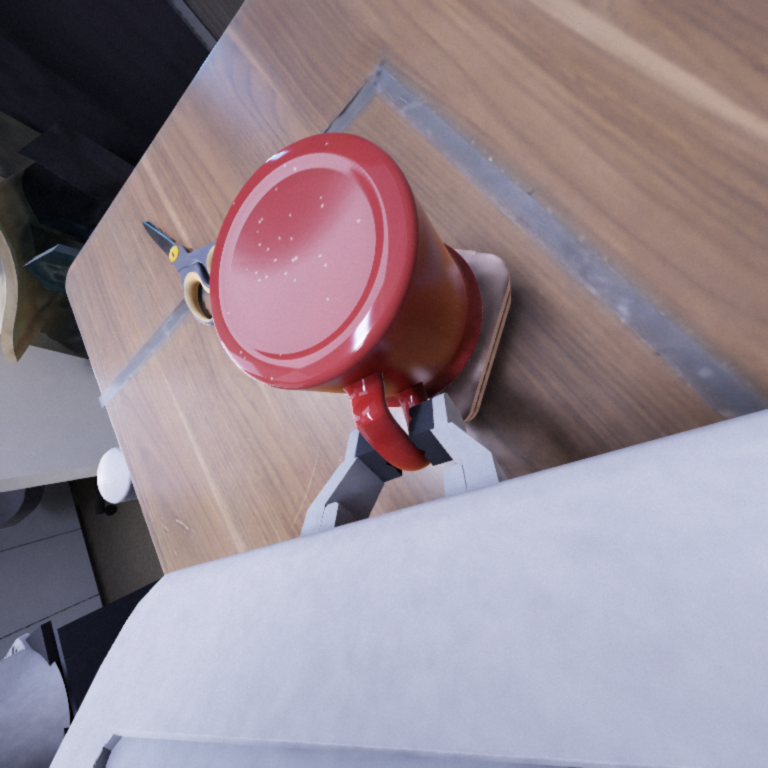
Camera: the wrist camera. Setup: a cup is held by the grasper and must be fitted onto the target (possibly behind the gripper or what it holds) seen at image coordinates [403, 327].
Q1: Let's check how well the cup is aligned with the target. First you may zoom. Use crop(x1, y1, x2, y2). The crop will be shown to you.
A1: crop(210, 140, 580, 510)
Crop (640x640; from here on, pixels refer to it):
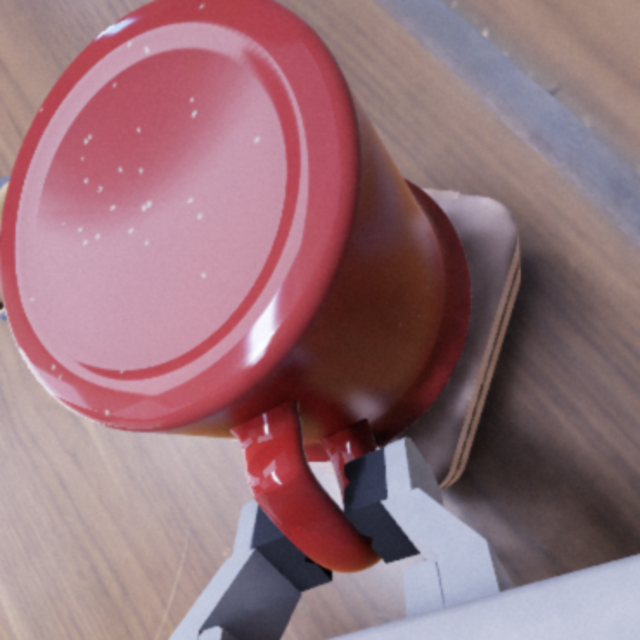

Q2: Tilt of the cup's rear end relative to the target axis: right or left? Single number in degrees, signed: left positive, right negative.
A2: 2

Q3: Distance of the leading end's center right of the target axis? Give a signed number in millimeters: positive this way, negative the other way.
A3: -0.3

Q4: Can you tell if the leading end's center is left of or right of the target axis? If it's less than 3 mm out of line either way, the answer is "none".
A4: none

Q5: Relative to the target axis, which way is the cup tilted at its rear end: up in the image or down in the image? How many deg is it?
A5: 0 degrees

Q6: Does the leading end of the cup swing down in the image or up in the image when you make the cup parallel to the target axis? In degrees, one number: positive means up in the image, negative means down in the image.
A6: 0
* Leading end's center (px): (318,314)
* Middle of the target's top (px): (335,324)
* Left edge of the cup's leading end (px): (196,329)
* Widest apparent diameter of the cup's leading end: 303 px
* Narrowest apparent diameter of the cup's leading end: 265 px
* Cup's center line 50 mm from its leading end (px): (230,260)
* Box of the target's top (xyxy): [197, 184, 506, 489]
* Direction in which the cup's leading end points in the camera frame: [0.43, 0.06, 0.90]
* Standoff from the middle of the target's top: 15.3 mm
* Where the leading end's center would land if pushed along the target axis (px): (334,325)
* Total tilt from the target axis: 2 degrees
